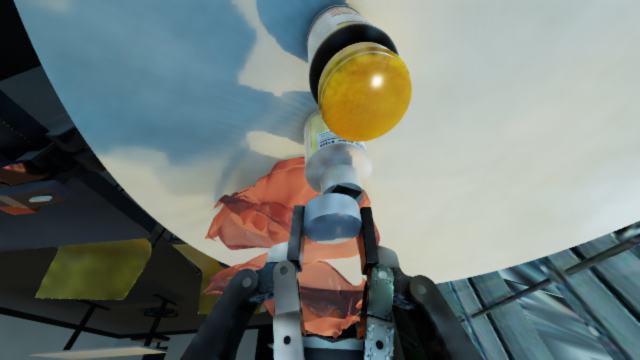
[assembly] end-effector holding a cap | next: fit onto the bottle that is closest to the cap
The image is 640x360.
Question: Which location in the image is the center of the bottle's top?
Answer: (342, 197)

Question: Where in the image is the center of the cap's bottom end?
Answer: (331, 211)

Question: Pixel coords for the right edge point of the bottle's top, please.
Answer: (363, 193)

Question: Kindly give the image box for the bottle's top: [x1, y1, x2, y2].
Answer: [322, 182, 363, 209]

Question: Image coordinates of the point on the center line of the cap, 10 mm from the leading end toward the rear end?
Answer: (332, 223)

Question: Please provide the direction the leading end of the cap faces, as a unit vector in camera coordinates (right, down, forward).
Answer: [-0.06, -0.72, 0.69]

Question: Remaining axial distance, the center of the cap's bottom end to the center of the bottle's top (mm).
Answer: 10 mm

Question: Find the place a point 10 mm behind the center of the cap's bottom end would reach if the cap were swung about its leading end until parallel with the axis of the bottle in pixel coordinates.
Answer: (332, 223)

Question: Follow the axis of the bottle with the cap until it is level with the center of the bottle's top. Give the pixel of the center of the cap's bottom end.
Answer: (329, 199)

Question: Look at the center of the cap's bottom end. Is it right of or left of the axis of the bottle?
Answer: left

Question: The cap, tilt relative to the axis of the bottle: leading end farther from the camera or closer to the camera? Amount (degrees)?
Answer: 1 degree closer
